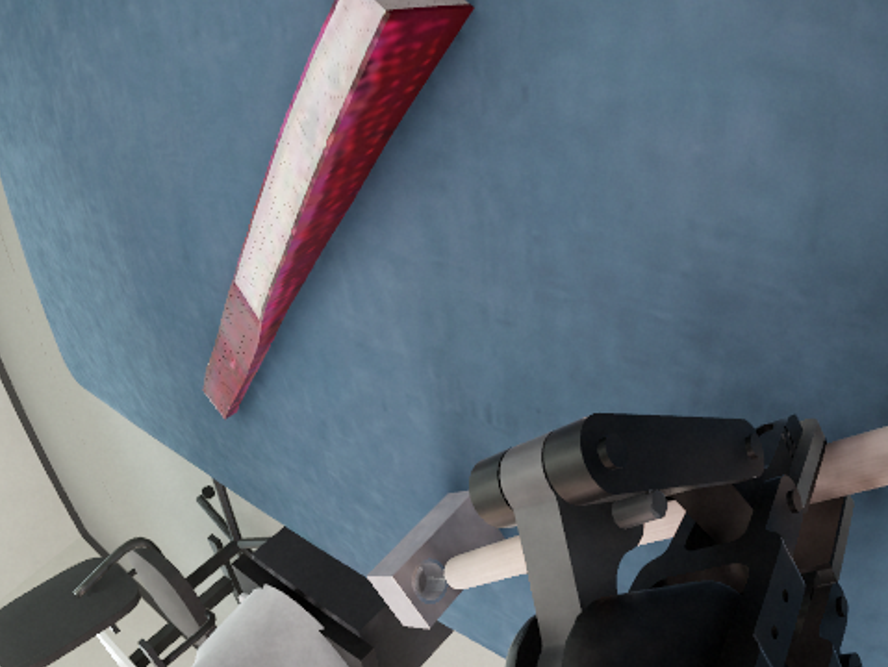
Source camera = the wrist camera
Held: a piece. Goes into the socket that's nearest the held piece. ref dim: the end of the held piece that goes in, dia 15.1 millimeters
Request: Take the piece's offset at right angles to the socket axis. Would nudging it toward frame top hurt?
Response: Yes
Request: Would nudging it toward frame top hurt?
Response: Yes
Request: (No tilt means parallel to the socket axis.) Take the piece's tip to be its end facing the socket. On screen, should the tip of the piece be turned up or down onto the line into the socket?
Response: up
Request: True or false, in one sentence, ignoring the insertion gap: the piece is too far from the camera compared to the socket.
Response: True, it is too far from the camera.
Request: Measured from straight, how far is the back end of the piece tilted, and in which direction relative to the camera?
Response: 2.8°, toward the camera
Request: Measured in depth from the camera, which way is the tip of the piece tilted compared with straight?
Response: Away from the camera
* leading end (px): [455, 573]
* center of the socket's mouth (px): [430, 581]
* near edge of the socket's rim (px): [414, 581]
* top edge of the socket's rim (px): [430, 562]
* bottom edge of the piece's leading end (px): [456, 589]
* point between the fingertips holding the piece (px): [799, 481]
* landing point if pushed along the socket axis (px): [439, 573]
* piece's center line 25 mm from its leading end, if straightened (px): [493, 574]
